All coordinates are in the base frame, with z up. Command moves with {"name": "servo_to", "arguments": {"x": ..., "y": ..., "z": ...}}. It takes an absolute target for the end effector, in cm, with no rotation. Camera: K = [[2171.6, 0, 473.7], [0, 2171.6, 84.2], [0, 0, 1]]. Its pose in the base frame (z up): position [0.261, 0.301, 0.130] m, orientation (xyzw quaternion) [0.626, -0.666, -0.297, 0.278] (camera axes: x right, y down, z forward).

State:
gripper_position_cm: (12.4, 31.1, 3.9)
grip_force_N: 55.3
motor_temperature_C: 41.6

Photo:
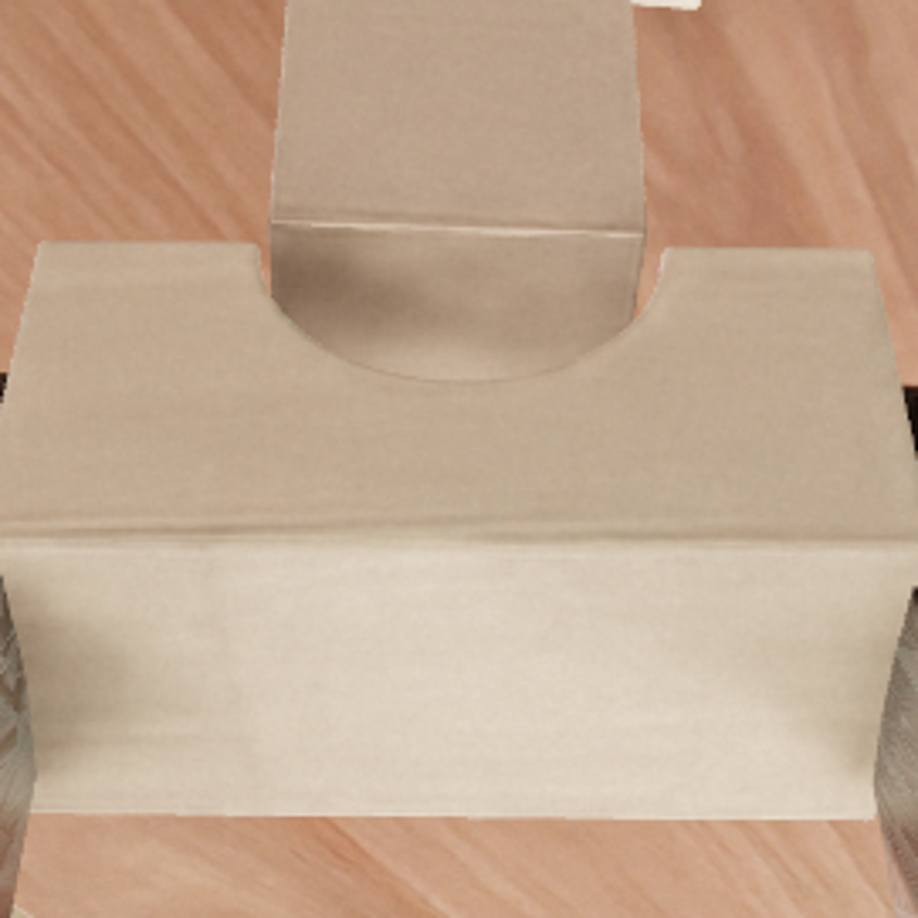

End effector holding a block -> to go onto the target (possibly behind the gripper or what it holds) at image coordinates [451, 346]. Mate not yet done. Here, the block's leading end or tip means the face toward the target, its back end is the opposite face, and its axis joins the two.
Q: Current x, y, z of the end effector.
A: (12.4, 31.1, 3.9)
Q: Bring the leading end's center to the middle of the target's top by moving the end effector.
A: {"name": "servo_to", "arguments": {"x": 11.9, "y": 31.2, "z": 3.2}}
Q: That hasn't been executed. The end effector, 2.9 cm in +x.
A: {"name": "servo_to", "arguments": {"x": 15.3, "y": 31.1, "z": 3.9}}
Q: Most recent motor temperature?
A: 41.6 C
